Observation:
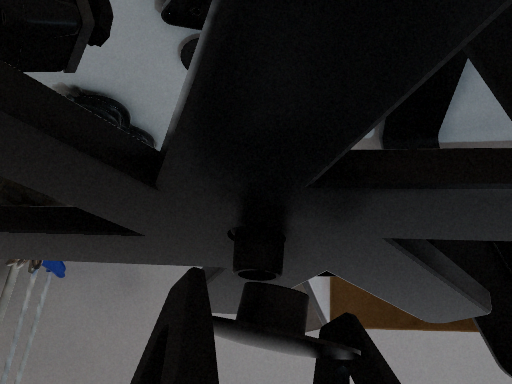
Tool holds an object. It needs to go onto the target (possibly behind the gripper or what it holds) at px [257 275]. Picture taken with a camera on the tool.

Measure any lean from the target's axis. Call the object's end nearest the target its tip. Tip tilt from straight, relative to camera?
6° toward the camera.
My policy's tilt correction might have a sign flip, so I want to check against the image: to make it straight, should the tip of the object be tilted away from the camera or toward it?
The tip should be tilted away from the camera.
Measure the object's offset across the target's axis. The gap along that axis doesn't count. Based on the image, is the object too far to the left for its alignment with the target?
No
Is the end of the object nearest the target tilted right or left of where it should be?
right
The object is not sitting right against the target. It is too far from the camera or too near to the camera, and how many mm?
Too near to the camera, by 2.8 mm.
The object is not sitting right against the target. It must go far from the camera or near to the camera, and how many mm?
Far from the camera, by 2.8 mm.
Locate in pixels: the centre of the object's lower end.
(277, 289)
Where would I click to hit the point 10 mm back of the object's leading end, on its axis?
(270, 325)
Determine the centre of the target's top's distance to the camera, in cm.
13.8 cm
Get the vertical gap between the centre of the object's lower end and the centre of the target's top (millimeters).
4.4
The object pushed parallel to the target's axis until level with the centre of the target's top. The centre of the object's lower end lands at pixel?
(278, 274)
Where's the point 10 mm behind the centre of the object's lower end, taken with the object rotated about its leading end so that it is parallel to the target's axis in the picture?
(275, 325)
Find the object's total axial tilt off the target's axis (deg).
9
